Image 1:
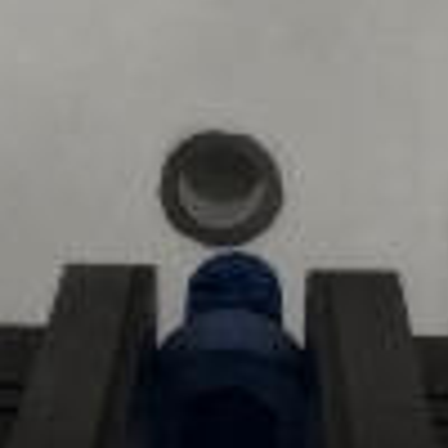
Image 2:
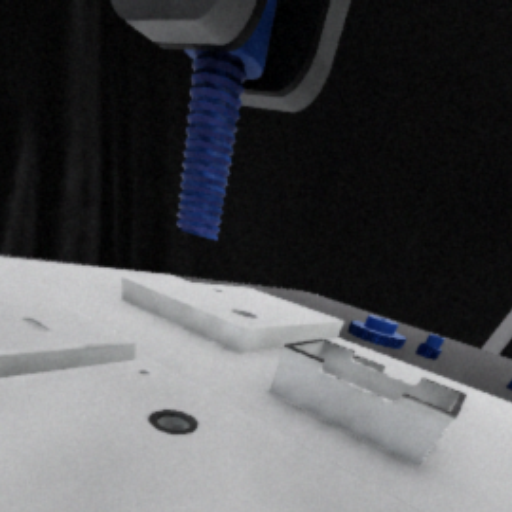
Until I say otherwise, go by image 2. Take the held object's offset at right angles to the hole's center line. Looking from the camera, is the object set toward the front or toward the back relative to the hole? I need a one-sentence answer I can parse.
It is set toward the back.
